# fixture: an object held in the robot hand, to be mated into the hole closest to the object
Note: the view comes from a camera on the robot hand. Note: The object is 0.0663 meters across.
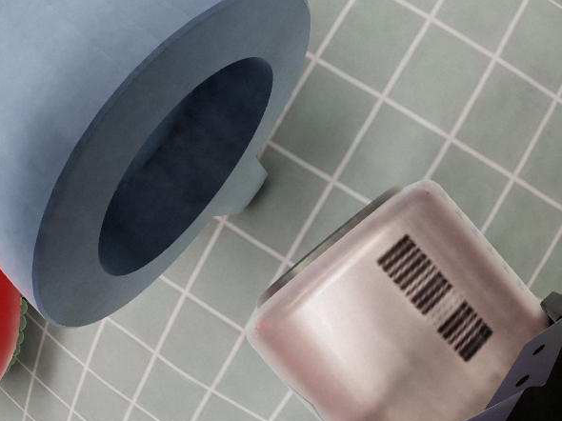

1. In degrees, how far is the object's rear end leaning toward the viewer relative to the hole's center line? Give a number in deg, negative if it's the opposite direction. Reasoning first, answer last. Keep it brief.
If it were straight, the object would be seen about 92° from end-on
It's seen about 87° from end-on
Its rear end leans 92 - 87 = 5° toward the viewer, so its leading end points away from the viewer
Final answer: 5

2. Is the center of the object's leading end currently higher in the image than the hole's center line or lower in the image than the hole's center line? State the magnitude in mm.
higher, 6.1 mm

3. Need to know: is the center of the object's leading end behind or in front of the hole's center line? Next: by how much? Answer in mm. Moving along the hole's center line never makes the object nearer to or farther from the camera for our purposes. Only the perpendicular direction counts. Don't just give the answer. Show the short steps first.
Leading end at [327, 243], hole at [193, 171]
Gap along the axis ≈ 40.8 mm
Pushed straight in, it lands at [209, 157]
Its miss has a component of 4.1 px away from the viewer
Scale that way ≈ 1.09 px/mm
Offset = 4.1 / 1.09 = 3.8 mm
Final answer: behind, 3.8 mm

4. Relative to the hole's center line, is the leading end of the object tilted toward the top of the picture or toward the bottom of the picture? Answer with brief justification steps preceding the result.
Leading end at [327, 243]
50 mm back along its center line: [444, 376]
If it were straight, that would be at [471, 338]
The difference has a component of 45.8 px toward the bottom of the picture
At about 3.49 px/mm, that's 45.8 / 3.49 = 13.1 mm
Its rear end leans asin(13.1 / 50) = 15° that way, so its leading end points toward the top of the picture
Final answer: up

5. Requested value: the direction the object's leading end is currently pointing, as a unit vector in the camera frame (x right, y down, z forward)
[-0.65, -0.75, 0.15]
